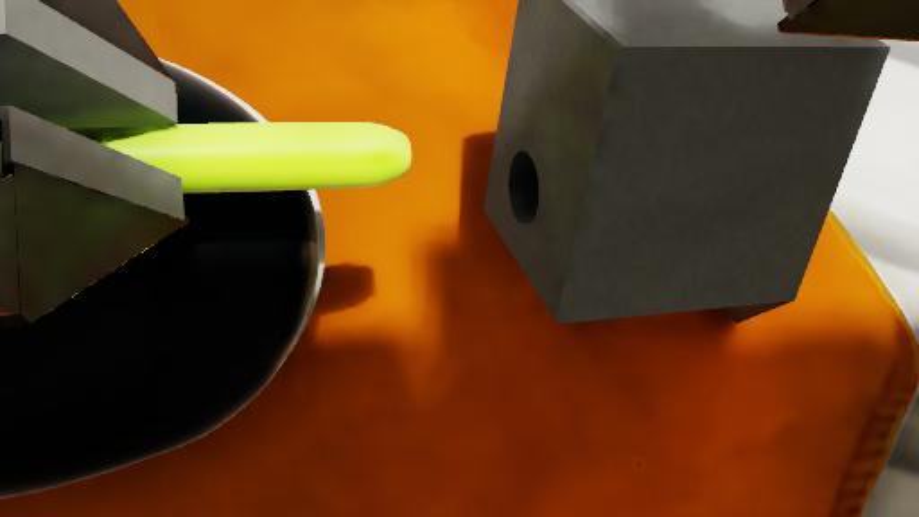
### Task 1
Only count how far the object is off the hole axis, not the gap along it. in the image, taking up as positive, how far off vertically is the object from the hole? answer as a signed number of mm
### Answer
+6 mm
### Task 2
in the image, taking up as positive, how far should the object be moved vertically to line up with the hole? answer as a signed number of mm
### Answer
-6 mm
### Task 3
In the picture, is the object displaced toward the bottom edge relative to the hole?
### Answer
No
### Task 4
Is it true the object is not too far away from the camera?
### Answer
Yes
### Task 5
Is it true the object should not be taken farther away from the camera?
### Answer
No
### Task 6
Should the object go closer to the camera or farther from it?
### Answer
Farther
